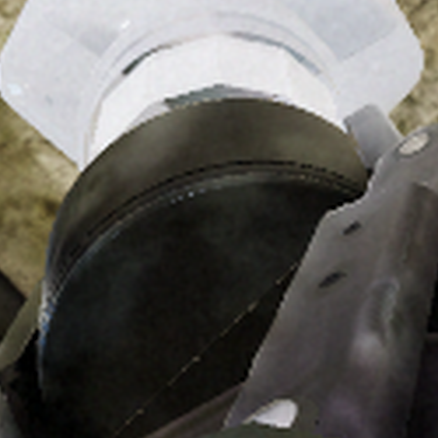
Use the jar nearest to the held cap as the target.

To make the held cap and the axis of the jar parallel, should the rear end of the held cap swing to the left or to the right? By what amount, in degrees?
5 deg left
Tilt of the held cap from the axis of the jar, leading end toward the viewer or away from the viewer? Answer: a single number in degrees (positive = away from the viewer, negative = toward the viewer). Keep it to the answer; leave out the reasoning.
-3
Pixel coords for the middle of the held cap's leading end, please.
(224, 248)
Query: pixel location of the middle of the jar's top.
(220, 204)
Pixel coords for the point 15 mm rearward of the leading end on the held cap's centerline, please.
(238, 321)
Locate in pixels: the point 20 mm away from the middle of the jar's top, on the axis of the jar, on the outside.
(224, 285)
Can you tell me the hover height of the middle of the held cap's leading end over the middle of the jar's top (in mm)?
12.3
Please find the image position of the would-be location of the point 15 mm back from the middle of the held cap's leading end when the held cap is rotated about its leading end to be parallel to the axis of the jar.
(228, 318)
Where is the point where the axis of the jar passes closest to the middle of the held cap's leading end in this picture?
(223, 251)
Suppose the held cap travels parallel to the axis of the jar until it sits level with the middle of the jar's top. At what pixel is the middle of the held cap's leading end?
(222, 201)
